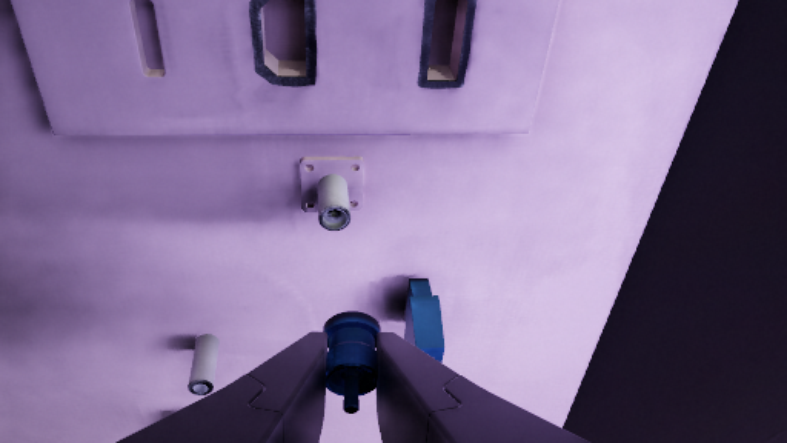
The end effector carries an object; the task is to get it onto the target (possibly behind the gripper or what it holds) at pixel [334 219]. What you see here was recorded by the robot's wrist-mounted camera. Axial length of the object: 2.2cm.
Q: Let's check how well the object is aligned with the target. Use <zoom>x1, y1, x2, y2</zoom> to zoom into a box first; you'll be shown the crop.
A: <zoom>240, 143, 540, 443</zoom>
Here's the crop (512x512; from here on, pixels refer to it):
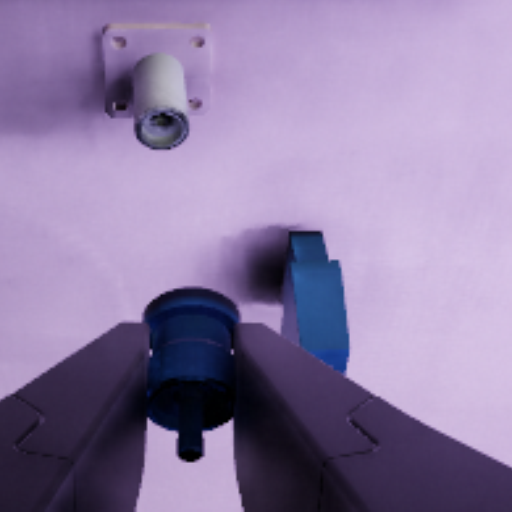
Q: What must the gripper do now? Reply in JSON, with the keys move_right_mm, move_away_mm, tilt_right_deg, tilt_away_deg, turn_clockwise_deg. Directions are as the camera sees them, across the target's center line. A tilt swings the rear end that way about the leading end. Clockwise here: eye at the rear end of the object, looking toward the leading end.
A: {"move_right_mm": -2.0, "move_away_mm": -13.0, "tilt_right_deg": 5, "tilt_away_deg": -3, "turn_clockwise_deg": 0}
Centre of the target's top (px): [162, 130]
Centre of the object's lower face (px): [191, 316]
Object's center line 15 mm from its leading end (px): [190, 408]
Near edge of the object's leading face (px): [189, 284]
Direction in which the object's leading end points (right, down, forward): [-0.04, -0.66, 0.75]
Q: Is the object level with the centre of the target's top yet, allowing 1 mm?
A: No
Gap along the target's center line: 26 mm
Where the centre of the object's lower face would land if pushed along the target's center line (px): [180, 193]
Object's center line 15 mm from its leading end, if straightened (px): [199, 404]
